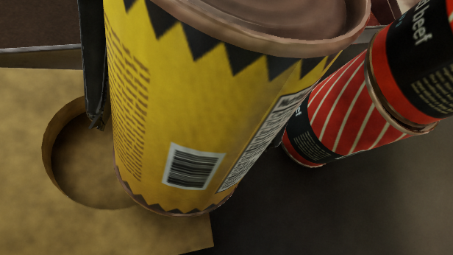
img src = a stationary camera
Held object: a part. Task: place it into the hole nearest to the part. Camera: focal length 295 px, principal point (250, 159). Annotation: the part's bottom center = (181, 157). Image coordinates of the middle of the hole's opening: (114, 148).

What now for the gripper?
Swing the part's tail end 3.0° right and 14.8° down in the image, pivoting on its bottom. Move the part 27.1 mm left and 5.4 mm up in the image. Then slide it straight in.
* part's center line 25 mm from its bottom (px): (192, 124)
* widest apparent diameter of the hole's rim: 135 px
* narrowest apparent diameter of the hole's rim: 118 px
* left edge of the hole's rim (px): (42, 141)
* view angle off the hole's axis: 14.2°
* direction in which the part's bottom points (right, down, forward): [-0.34, 0.46, 0.82]
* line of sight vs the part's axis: 29.1°
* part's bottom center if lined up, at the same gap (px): (114, 137)
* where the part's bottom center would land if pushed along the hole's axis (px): (174, 165)
